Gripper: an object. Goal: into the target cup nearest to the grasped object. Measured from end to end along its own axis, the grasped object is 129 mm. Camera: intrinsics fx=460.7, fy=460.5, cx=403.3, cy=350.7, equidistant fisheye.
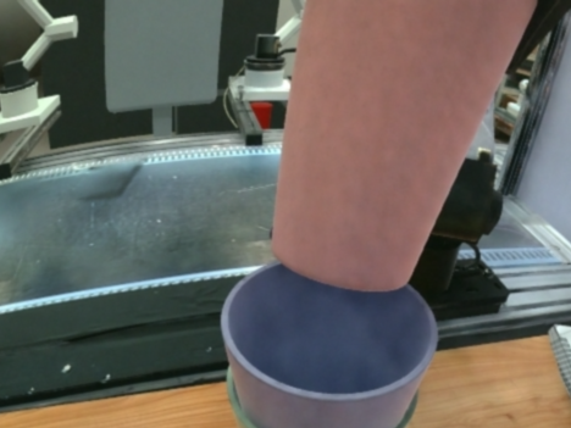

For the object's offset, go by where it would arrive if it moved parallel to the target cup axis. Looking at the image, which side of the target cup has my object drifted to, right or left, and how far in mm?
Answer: Right, 1.2 mm
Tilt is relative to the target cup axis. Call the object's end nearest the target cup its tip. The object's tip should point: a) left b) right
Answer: b
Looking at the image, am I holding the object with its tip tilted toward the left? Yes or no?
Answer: Yes
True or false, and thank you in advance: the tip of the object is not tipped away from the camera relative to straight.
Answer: True
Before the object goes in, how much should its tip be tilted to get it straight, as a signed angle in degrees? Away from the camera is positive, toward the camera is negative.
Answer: +14°
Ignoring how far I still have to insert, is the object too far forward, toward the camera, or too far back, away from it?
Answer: It's too far back.
